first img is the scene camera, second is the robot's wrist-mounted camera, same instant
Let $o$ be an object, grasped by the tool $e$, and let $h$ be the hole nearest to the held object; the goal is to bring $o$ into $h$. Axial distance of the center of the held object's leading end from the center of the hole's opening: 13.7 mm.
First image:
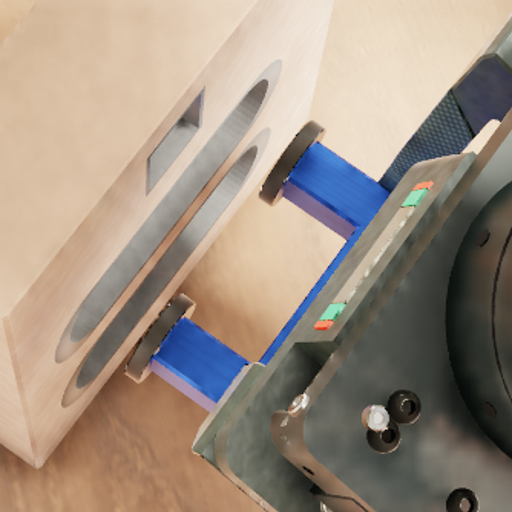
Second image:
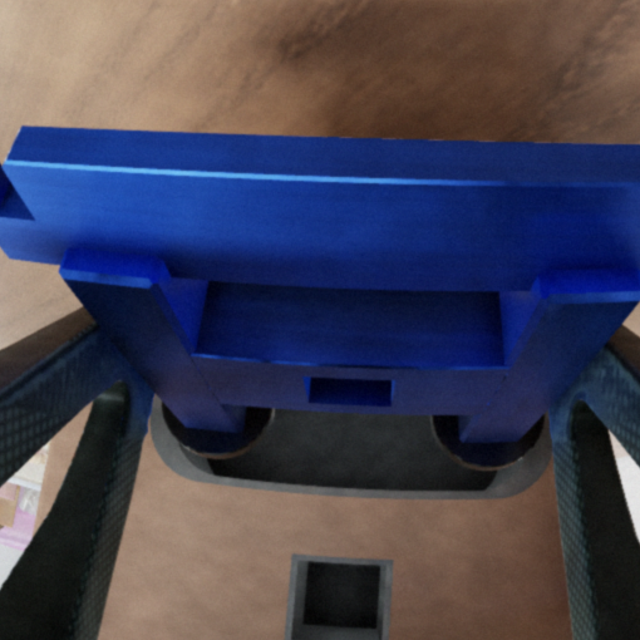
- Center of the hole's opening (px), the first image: [171, 209]
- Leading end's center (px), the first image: [220, 244]
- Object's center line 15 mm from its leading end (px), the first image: [274, 282]
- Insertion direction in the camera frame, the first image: [-0.81, -0.56, 0.19]
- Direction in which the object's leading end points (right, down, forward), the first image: [-0.81, -0.57, 0.13]
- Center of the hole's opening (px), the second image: [351, 431]
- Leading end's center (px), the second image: [352, 416]
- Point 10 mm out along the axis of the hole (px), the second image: [351, 422]
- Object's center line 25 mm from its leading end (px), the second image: [351, 374]
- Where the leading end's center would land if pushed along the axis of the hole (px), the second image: [352, 429]
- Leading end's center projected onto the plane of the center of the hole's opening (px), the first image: [171, 211]
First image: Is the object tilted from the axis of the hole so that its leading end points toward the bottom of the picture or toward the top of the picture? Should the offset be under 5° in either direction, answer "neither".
neither
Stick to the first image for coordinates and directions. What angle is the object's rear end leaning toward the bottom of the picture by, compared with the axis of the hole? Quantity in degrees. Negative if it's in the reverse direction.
+1
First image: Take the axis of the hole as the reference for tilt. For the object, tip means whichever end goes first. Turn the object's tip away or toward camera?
away
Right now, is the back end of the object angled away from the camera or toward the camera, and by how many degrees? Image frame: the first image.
Away from the camera, 4 degrees
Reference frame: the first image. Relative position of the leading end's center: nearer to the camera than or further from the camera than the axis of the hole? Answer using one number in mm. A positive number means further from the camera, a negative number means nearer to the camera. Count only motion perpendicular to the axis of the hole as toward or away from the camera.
+0.5
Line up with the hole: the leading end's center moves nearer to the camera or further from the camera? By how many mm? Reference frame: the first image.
0.5 mm nearer
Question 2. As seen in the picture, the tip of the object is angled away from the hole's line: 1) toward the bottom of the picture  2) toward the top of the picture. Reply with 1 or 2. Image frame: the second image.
1
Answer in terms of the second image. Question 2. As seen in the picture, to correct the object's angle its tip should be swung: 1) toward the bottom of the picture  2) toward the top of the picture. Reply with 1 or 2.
2
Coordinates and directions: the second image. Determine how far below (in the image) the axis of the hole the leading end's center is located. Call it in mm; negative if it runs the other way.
-0.6
